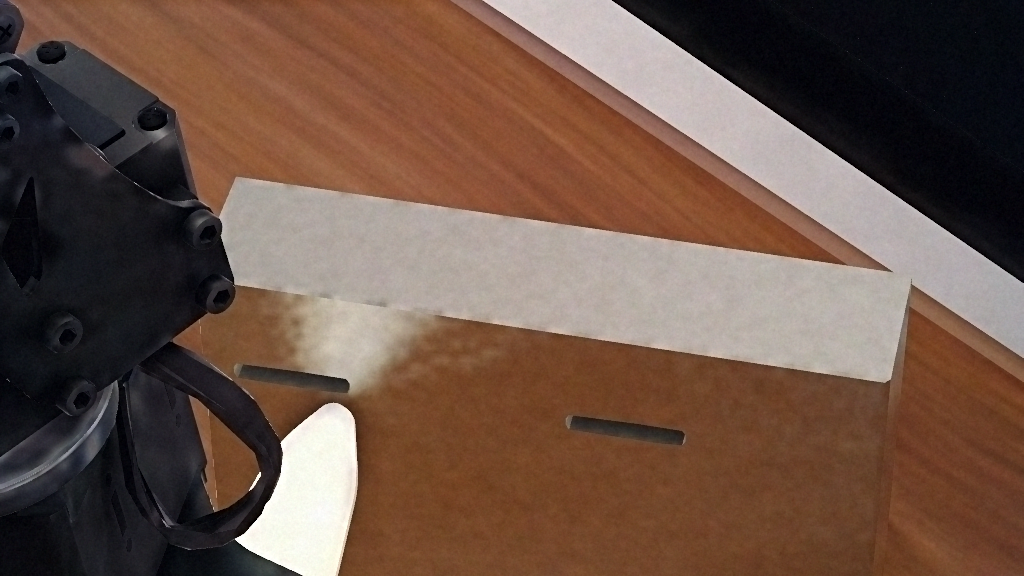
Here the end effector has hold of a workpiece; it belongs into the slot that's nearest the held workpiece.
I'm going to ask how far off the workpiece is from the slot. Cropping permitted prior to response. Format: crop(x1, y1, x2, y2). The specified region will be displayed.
crop(100, 176, 500, 576)
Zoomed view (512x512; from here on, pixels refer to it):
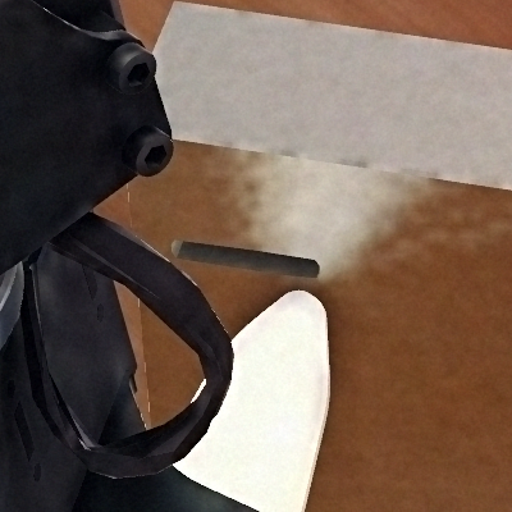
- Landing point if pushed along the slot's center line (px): [303, 282]
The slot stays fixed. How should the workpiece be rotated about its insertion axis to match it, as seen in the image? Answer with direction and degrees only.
clockwise 21 degrees
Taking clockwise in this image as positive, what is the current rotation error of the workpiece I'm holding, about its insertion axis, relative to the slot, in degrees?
-21°
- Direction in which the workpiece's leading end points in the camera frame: [0.23, -0.67, 0.71]
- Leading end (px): [300, 292]
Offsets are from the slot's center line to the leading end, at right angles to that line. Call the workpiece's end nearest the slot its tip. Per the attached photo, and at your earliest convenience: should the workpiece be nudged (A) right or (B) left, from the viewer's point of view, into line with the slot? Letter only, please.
B
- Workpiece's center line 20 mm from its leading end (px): [261, 395]
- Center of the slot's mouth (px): [245, 259]
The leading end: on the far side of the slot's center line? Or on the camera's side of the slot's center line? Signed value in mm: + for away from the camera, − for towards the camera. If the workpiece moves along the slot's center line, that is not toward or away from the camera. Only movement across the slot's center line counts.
0.4
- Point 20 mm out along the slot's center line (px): [206, 361]
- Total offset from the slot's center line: 8.7 mm
